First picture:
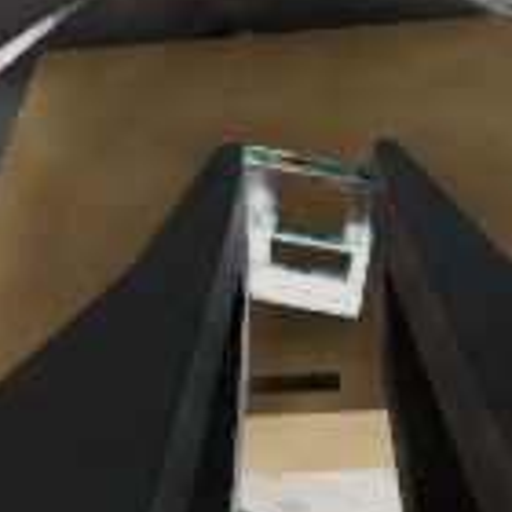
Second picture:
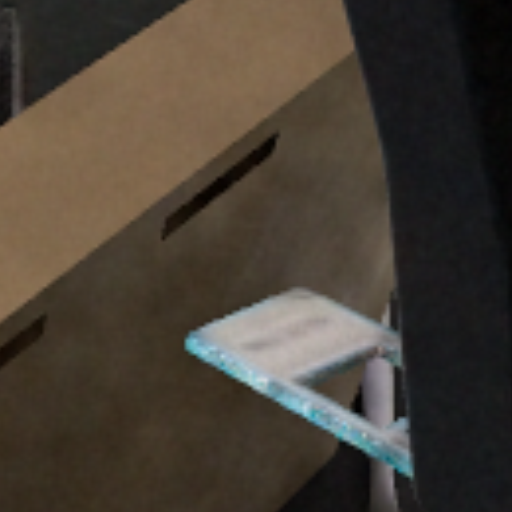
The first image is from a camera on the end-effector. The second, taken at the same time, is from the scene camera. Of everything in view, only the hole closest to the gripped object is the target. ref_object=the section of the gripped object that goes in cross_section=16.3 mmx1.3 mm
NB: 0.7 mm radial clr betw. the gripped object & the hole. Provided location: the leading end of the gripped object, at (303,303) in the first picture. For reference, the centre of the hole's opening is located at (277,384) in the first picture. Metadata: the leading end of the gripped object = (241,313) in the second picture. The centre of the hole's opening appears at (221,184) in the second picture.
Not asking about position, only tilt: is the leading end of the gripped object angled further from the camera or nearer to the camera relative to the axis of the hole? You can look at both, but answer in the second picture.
Further
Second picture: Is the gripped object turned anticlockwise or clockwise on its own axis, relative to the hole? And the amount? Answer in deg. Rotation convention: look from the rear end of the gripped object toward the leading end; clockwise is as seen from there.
10° clockwise
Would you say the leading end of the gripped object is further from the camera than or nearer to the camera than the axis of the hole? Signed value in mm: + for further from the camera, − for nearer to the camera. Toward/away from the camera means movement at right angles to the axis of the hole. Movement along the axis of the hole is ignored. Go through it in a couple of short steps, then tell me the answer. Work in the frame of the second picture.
The second picture: leading end at (241,313), hole at (221,184)
The first picture: leading end at (303,303), hole at (277,384)
Let g be the gap along the axis, d the offset away from the second picture's camera, and s the offset downward in the second picture
s ≈ 8.9 mm
In the second picture it looks 7.1 mm out along the axis: 0.94 g + 0.34 d - 0.01 s = 7.1
In the first picture it looks 6.2 mm across the axis (right is positive): -0.56 d + 0.83 s = 6.2
Solving: g = 6.9 mm, d = 2.1 mm
Final answer: 2.1
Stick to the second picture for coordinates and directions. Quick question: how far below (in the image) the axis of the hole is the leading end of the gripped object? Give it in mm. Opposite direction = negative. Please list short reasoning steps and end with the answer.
Leading end at (241,313), hole at (221,184)
Gap along the axis ≈ 6.9 mm
Pushed straight in, it lands at (176,275)
Its miss has a component of 101.3 px toward the bottom of the picture
Scale that way ≈ 11.42 px/mm
Offset = 101.3 / 11.42 = 8.9 mm
Final answer: 8.9
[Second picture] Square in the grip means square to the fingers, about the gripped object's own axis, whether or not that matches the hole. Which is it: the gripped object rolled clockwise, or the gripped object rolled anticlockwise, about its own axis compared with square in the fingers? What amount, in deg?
12° clockwise
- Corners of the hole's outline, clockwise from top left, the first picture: (217,378), (339,372), (339,390), (215,396)
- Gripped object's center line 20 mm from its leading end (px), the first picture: (309,236)
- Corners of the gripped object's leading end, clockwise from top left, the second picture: (181,331), (300,283), (298,296), (179,344)
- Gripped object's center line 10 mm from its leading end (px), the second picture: (332,362)
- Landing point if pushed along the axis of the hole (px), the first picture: (308,332)
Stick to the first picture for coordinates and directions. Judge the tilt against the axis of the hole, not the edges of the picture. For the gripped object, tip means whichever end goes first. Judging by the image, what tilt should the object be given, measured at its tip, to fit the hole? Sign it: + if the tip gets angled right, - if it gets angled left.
6°
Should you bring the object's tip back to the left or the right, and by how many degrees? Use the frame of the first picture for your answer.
The right, 6°
